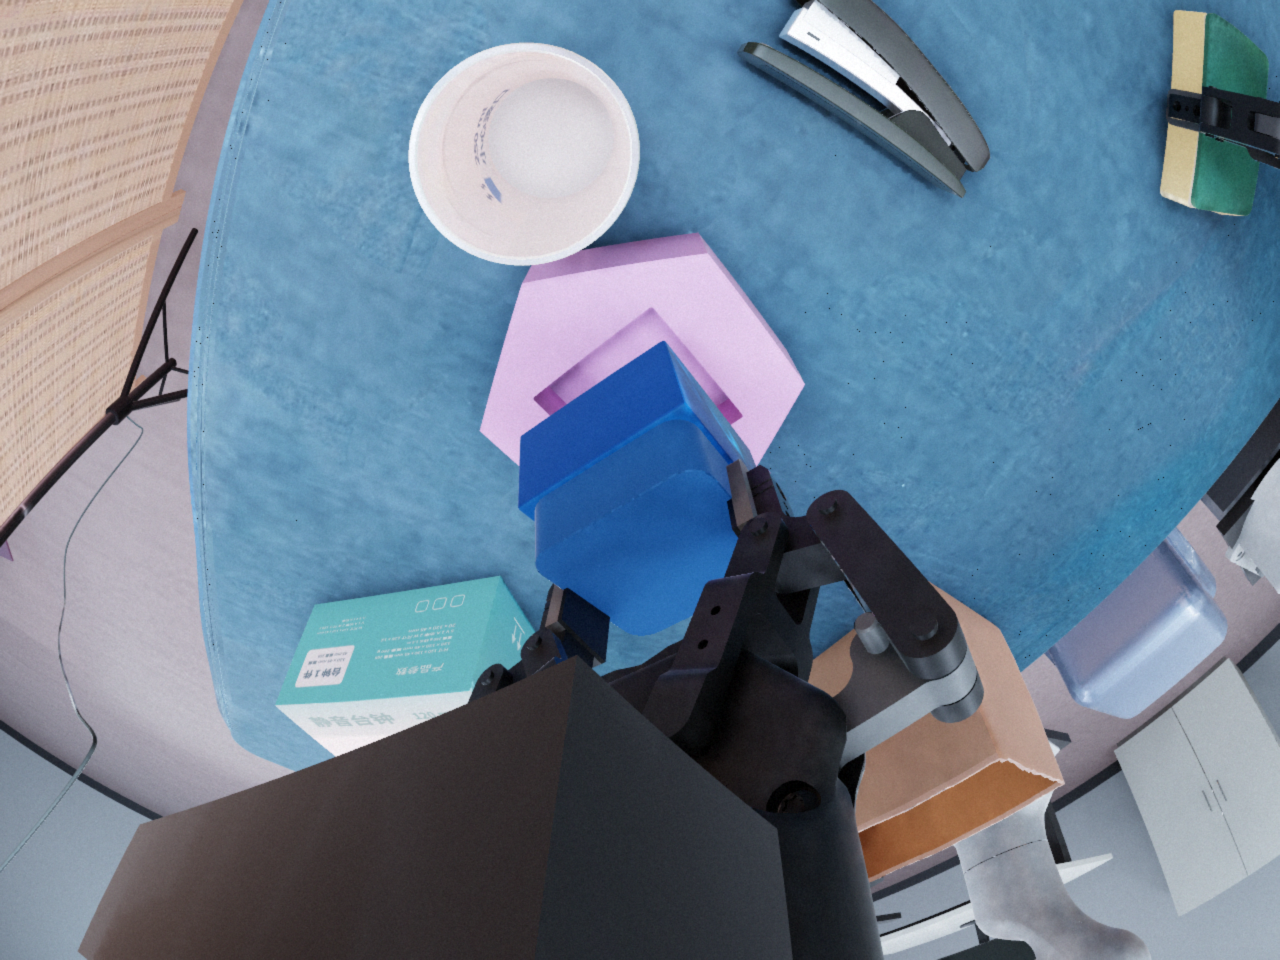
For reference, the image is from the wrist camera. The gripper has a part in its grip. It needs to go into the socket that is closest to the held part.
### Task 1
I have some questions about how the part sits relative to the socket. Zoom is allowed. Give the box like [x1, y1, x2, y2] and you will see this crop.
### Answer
[410, 190, 930, 710]
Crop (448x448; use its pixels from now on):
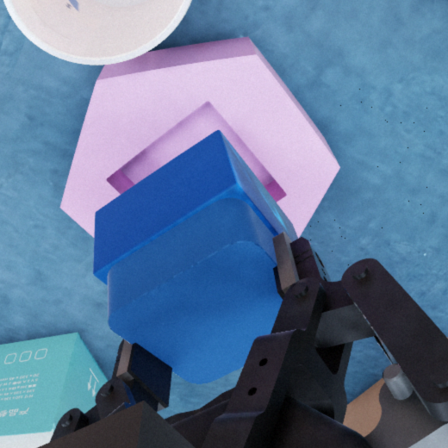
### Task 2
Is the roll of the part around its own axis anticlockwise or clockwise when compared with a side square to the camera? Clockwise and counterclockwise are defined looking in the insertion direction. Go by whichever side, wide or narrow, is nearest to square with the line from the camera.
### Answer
Anticlockwise
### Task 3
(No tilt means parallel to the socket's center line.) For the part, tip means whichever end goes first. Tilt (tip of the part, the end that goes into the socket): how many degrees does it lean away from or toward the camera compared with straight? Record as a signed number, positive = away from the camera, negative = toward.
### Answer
-6°
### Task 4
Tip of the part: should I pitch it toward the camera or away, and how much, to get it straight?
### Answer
Away, 6°
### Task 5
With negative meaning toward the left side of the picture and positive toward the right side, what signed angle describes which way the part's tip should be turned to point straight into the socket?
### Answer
+6°
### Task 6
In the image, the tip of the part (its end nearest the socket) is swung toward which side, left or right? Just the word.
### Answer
left
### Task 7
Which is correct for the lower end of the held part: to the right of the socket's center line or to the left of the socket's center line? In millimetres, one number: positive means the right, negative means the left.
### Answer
-0.3
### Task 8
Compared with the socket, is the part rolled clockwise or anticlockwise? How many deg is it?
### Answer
4° clockwise
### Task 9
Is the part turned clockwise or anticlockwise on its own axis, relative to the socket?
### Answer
Clockwise
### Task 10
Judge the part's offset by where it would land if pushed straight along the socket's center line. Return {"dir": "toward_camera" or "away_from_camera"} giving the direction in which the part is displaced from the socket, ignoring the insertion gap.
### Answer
{"dir": "toward_camera"}
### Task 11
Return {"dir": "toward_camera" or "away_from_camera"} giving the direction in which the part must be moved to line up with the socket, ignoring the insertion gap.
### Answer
{"dir": "away_from_camera"}
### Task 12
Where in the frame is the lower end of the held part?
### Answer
(197, 218)
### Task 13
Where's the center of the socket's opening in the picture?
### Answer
(197, 186)
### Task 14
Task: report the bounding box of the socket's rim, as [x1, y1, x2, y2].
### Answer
[105, 100, 287, 259]
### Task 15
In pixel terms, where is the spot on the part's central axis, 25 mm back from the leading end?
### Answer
(205, 257)
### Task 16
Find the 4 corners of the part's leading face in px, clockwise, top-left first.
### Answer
(93, 212), (218, 128), (293, 224), (181, 289)
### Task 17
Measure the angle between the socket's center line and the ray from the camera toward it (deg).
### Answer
30
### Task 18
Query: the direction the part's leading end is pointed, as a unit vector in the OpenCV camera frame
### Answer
[-0.13, -0.67, 0.73]
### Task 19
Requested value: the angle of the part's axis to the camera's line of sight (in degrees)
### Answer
40
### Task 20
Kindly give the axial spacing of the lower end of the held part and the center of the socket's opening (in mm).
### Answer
49.8
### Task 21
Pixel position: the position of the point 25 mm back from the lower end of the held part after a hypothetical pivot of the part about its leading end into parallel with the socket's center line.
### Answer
(198, 252)
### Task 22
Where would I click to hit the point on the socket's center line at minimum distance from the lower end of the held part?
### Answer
(199, 240)
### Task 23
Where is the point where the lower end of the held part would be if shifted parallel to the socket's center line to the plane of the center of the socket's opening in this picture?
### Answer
(196, 166)
